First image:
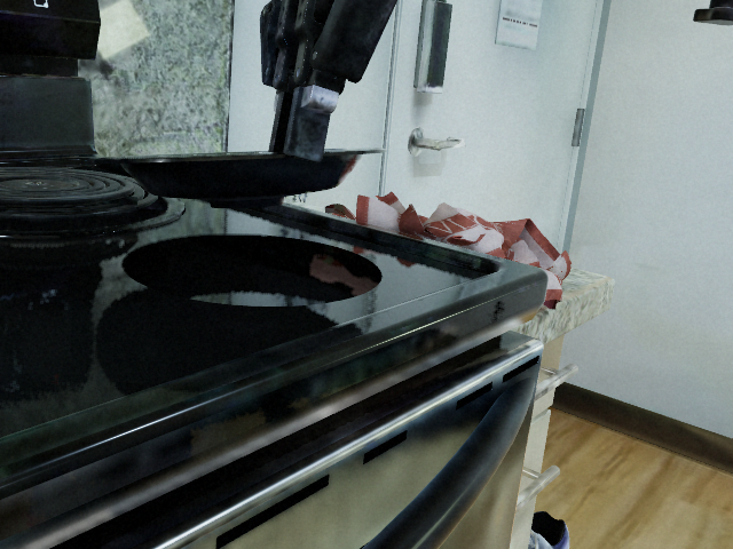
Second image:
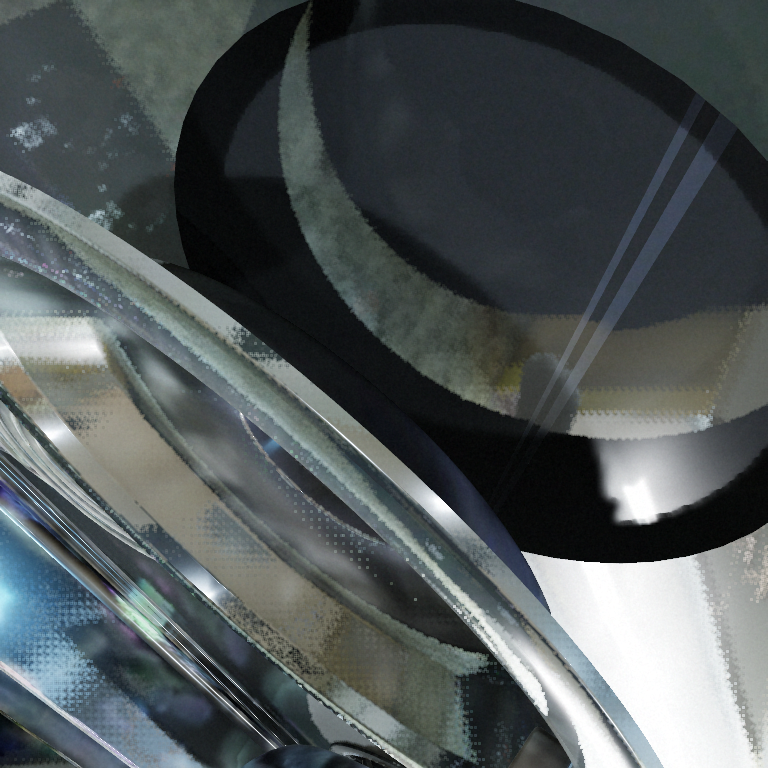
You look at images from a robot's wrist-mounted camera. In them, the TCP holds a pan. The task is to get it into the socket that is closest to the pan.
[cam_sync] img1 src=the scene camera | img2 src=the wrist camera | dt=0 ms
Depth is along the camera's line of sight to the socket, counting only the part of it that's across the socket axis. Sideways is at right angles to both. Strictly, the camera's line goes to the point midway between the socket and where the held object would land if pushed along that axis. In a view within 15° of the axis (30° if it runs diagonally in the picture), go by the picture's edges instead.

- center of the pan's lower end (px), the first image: [247, 205]
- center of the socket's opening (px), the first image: [255, 265]
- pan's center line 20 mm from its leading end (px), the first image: [245, 175]
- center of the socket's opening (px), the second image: [451, 349]
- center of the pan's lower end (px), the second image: [335, 453]
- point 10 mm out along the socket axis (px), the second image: [434, 375]
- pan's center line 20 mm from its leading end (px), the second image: [279, 517]
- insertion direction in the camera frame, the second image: [0.48, -0.67, 0.57]
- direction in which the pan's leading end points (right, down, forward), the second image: [0.59, -0.66, 0.46]
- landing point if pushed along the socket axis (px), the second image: [411, 346]
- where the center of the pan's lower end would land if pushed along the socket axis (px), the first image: [245, 261]
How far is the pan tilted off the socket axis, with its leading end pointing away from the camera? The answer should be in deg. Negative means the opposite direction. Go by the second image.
-7
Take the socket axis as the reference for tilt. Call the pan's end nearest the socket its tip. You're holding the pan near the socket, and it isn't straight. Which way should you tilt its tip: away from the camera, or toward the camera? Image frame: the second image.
away
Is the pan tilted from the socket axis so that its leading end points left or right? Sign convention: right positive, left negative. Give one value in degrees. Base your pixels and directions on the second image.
6
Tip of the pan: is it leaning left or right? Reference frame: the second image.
Right.
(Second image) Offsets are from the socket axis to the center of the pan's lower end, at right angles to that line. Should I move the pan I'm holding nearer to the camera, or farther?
I should move it nearer.
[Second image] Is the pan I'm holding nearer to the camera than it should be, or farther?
It's farther than it should be.
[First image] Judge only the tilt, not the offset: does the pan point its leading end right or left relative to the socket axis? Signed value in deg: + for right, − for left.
6
